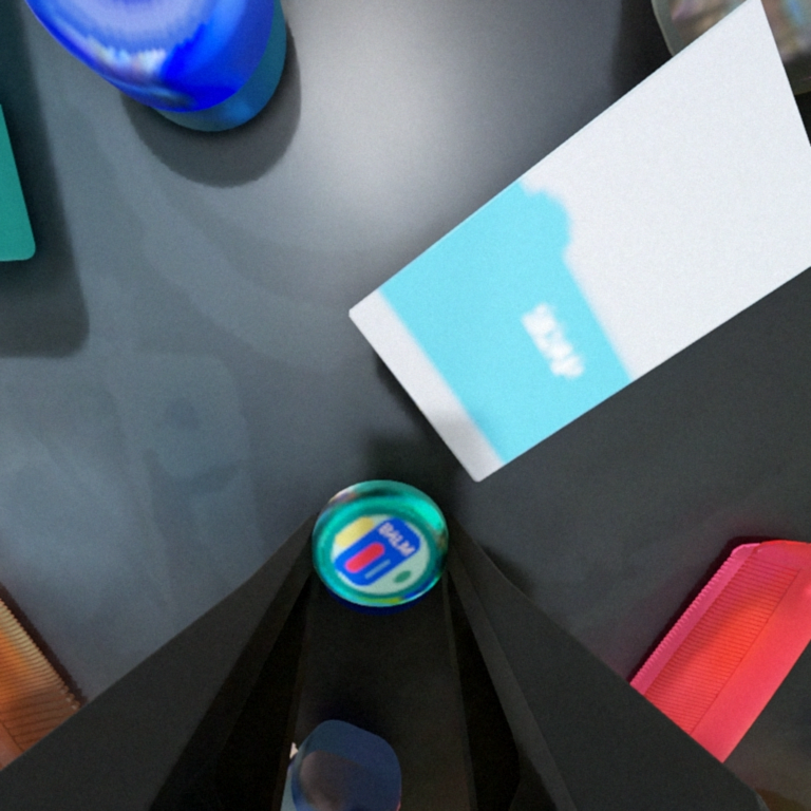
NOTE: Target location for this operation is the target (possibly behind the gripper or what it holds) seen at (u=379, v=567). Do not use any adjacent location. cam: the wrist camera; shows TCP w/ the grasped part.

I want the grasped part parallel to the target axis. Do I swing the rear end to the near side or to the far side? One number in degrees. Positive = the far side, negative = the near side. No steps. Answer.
-2

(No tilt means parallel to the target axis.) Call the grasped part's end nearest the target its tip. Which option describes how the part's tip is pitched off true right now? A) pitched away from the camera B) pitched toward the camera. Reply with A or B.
B

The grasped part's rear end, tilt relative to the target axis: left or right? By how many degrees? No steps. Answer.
1° right

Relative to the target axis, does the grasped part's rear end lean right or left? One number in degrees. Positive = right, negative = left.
1

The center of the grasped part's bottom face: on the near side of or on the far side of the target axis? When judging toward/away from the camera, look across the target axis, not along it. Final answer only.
Near side

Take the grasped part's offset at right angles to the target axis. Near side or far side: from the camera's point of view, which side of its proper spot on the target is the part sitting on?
Near side
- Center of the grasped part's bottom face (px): [381, 538]
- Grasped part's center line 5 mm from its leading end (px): [380, 551]
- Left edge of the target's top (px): [318, 565]
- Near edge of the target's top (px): [382, 515]
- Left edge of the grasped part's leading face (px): [313, 536]
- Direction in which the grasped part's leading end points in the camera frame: [-0.04, -0.33, 0.94]
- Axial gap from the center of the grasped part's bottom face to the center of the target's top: 4 mm
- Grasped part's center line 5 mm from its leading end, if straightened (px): [380, 550]
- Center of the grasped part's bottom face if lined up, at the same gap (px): [378, 576]
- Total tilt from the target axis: 2°
